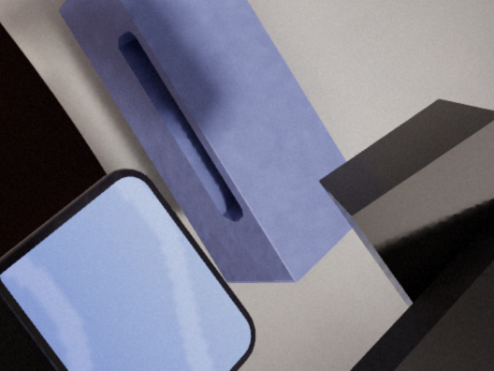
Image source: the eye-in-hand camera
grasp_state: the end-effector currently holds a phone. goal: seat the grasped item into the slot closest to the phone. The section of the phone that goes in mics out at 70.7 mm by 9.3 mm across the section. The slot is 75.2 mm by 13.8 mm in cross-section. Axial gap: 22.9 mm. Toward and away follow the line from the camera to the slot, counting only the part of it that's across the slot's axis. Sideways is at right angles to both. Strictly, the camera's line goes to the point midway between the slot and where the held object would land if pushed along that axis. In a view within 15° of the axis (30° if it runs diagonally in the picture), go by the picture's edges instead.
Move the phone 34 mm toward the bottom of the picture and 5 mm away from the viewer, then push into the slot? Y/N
No. That move goes the wrong way. Swing the phone's tail end 4° toward the top of the picture and 4° toward the viewer, pivoting on its leading end. Shift the phone 34 mm toward the top of the picture and 5 mm away from the viewer. Then push it straight in.
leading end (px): (198, 247)
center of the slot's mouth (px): (179, 128)
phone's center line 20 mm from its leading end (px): (151, 291)
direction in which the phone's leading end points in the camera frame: [0.71, -0.53, 0.46]
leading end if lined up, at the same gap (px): (128, 162)
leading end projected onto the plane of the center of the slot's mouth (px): (247, 206)
